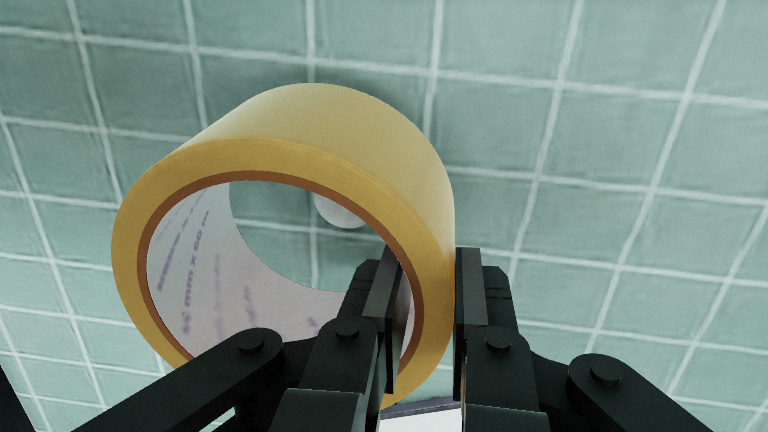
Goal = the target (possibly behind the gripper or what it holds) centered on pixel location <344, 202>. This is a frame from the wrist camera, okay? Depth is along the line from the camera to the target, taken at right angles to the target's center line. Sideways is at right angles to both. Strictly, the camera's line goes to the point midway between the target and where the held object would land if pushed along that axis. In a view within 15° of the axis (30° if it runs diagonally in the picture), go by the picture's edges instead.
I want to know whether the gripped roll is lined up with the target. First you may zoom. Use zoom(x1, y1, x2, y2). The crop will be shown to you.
zoom(10, 0, 430, 420)
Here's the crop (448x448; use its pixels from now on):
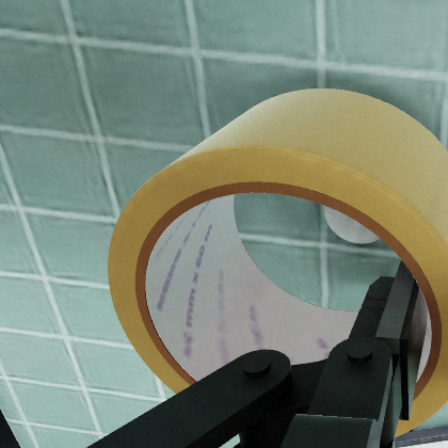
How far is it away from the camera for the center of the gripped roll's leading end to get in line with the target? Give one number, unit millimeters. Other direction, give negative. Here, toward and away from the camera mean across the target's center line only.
9.4
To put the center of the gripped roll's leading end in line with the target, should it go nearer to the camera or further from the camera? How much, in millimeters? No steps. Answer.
further, 9.4 mm
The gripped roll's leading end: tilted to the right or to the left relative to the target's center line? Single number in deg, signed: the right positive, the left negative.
1
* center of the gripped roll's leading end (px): (336, 225)
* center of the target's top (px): (357, 216)
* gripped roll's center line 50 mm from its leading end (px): (291, 315)
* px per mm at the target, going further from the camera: 2.1
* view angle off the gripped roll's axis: 32 degrees
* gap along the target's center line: 27.7 mm
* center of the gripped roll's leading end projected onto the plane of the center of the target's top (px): (352, 191)
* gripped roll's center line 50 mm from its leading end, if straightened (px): (293, 317)
